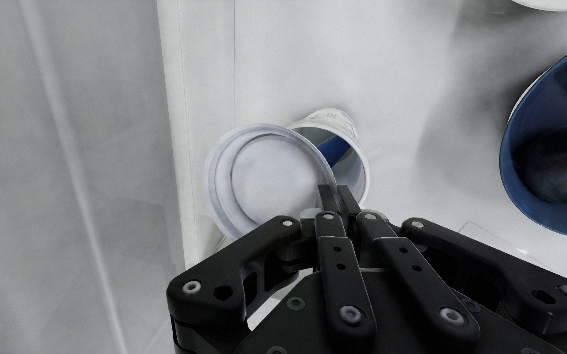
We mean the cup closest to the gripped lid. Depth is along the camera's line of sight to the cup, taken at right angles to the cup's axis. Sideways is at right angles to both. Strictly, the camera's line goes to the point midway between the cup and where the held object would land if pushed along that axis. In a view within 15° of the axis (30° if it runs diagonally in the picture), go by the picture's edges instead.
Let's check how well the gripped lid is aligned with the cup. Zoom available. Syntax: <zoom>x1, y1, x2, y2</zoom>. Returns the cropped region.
<zoom>210, 60, 460, 310</zoom>
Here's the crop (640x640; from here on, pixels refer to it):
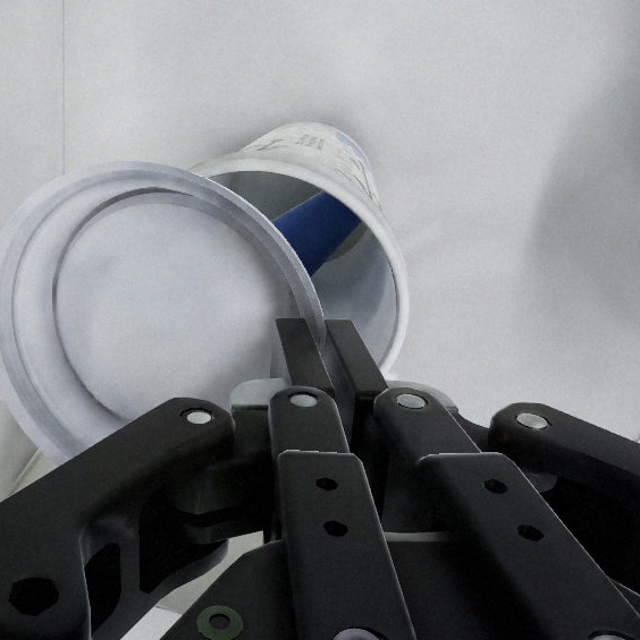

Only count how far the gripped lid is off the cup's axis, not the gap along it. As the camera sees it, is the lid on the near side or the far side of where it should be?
the near side

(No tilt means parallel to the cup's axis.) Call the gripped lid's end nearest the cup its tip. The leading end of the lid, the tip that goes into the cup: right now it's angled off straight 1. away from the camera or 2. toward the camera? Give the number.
1

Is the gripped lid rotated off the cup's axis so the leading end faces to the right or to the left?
Right

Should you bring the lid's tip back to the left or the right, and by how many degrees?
The left, 7°
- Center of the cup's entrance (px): (257, 302)
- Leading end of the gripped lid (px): (171, 322)
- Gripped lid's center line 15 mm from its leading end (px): (149, 342)
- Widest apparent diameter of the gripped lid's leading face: 275 px
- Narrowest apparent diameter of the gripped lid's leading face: 240 px
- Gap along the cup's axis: 35.2 mm
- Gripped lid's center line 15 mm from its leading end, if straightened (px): (154, 349)
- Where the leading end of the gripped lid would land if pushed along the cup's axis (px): (203, 271)
